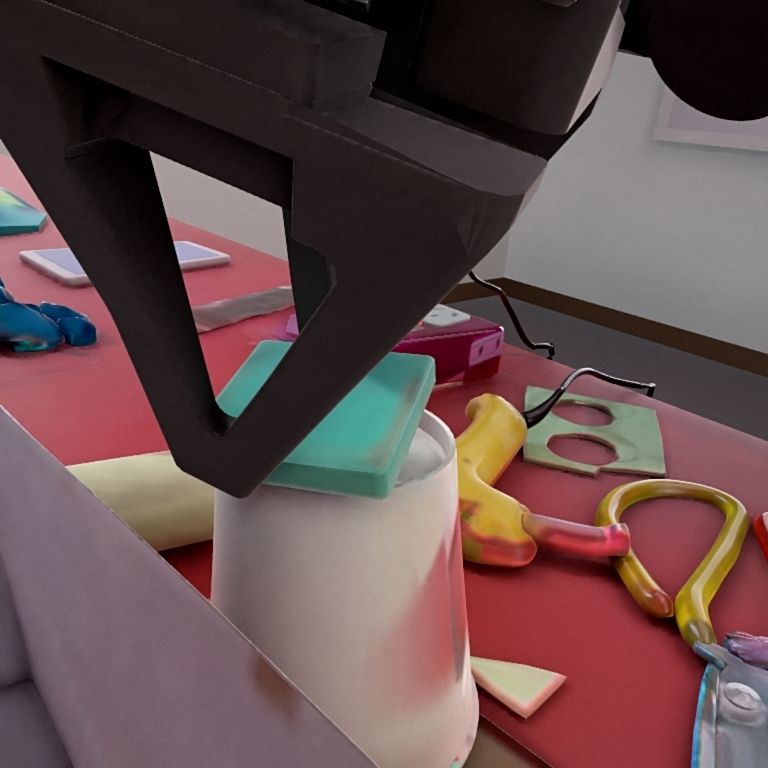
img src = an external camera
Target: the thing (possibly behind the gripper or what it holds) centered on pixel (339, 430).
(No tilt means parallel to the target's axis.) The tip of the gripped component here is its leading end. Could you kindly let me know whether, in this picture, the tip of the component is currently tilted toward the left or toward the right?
The tip is tilted toward the right.
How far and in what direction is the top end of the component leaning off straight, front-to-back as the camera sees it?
8.7° toward the camera
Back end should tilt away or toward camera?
away
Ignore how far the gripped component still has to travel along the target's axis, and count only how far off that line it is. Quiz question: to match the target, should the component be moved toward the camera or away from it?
Away from it
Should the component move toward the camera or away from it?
away
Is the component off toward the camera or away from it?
toward
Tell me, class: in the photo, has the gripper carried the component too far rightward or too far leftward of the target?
It has carried it too far leftward.
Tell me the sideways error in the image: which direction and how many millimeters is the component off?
Left, 3.0 mm
